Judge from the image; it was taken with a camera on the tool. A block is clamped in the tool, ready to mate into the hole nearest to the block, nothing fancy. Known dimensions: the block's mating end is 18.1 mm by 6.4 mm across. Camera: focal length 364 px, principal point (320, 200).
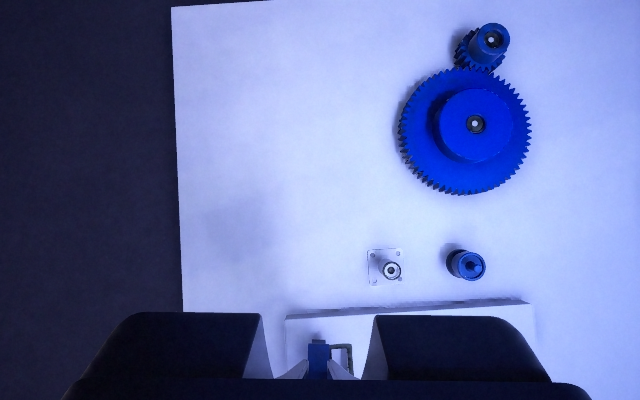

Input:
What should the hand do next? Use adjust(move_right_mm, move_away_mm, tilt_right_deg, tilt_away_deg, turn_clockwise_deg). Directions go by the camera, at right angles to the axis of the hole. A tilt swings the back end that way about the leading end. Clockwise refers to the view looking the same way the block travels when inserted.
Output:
adjust(10.3, 5.3, -1, 0, -6)
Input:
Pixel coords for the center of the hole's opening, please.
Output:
(340, 369)
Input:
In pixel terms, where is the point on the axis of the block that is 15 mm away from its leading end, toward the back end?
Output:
(317, 372)
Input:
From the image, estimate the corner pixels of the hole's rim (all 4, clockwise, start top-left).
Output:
(331, 349), (347, 348), (350, 390), (333, 391)
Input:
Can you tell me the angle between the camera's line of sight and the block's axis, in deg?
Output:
20
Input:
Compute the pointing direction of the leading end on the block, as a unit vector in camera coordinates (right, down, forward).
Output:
[0.00, 0.06, 1.00]
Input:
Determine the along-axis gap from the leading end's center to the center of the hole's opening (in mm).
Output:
0.7
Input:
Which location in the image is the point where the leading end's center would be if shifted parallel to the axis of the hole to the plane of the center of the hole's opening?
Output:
(318, 359)
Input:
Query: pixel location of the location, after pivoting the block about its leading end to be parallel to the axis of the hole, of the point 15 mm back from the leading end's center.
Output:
(317, 373)
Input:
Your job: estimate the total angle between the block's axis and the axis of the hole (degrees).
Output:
1
